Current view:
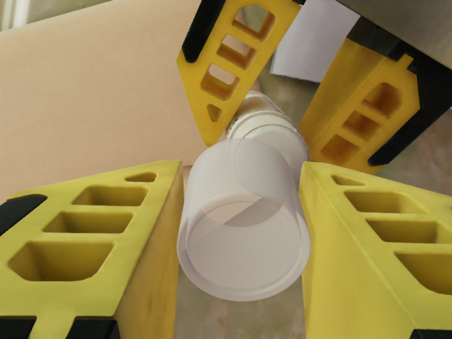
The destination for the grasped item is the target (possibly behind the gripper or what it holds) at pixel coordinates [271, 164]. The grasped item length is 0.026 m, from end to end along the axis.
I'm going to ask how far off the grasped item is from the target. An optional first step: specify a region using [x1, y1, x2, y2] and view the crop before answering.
[120, 100, 350, 330]
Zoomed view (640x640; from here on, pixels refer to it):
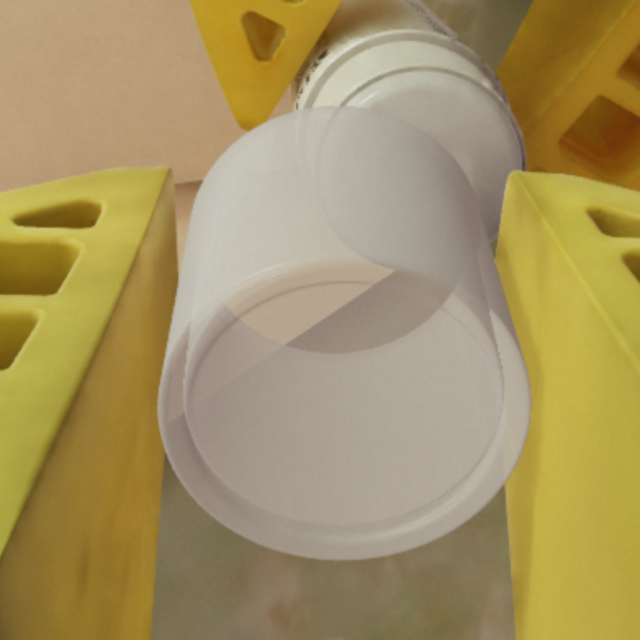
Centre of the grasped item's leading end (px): x=335, y=239
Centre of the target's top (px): x=421, y=179
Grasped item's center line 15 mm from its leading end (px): x=339, y=332
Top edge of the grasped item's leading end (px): x=337, y=103
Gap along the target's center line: 19 mm
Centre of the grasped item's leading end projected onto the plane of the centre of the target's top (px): x=329, y=185
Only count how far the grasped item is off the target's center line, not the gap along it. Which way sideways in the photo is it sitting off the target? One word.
left
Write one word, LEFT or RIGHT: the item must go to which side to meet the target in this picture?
RIGHT
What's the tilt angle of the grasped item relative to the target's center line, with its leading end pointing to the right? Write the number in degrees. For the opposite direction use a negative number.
0
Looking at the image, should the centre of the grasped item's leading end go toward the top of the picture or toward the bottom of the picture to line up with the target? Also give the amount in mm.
1 mm up
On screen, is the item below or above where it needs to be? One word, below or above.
below
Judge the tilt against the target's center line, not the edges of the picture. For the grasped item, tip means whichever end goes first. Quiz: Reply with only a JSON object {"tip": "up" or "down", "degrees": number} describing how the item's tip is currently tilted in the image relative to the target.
{"tip": "up", "degrees": 11}
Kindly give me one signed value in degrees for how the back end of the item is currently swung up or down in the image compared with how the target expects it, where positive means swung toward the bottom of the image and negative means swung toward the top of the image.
+11°
